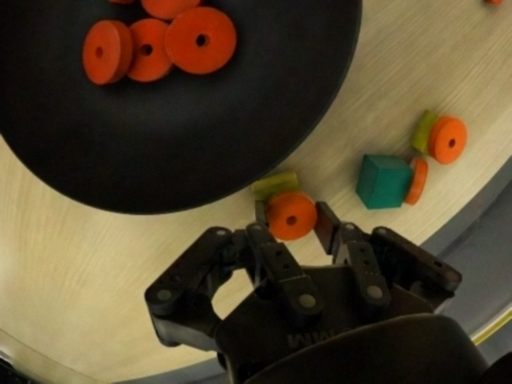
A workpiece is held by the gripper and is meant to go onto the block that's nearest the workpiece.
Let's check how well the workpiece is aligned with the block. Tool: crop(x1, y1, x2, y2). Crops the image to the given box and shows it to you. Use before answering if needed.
crop(230, 140, 360, 270)
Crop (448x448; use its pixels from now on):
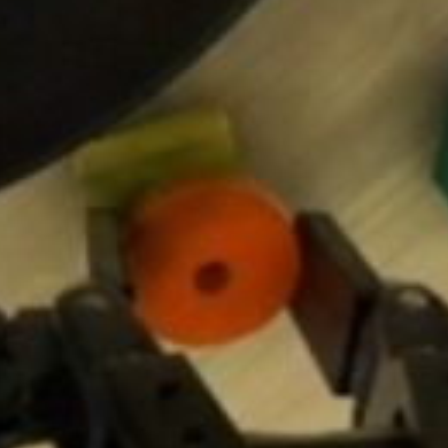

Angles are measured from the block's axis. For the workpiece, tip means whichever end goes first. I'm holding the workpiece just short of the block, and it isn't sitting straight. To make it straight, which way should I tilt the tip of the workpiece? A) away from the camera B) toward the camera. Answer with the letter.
B

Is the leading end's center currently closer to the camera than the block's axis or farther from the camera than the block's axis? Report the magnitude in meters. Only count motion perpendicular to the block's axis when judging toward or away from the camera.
Farther, 0.0085 m

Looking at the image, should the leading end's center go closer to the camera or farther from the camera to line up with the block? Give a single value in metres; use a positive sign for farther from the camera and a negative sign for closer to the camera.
-0.0085
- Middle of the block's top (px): [173, 211]
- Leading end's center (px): [203, 248]
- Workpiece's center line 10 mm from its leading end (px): [211, 276]
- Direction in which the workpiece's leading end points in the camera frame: [-0.04, -0.47, 0.88]
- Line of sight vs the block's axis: 36 degrees
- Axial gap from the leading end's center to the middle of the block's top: 0.0038 m
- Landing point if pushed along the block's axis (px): [200, 237]
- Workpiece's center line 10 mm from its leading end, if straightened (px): [212, 279]
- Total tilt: 5 degrees
